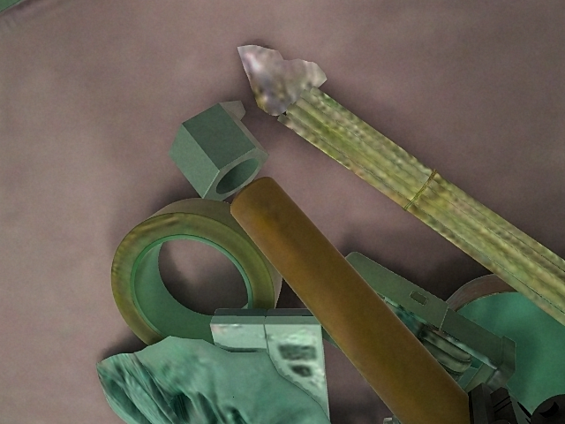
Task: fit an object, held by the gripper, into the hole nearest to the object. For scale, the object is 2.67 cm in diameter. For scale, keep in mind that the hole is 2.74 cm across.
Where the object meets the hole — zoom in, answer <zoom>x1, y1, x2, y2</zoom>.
<zoom>150, 80, 400, 330</zoom>
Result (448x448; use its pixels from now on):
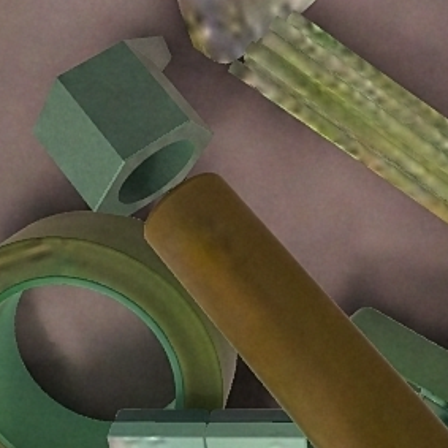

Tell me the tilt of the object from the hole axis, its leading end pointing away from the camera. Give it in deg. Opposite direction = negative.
7

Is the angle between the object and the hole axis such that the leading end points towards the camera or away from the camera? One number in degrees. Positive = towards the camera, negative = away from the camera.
-7

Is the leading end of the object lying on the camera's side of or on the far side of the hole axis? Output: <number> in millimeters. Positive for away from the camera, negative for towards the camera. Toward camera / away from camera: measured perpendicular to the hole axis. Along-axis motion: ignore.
-12

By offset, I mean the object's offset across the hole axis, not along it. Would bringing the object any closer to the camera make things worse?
Yes
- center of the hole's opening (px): [156, 172]
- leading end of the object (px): [181, 205]
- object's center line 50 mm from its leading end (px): [302, 346]
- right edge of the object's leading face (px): [218, 173]
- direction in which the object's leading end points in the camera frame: [-0.62, -0.71, 0.32]
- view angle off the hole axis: 70°
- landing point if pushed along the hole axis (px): [146, 161]
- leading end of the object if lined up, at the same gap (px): [190, 213]
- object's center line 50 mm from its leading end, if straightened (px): [299, 351]
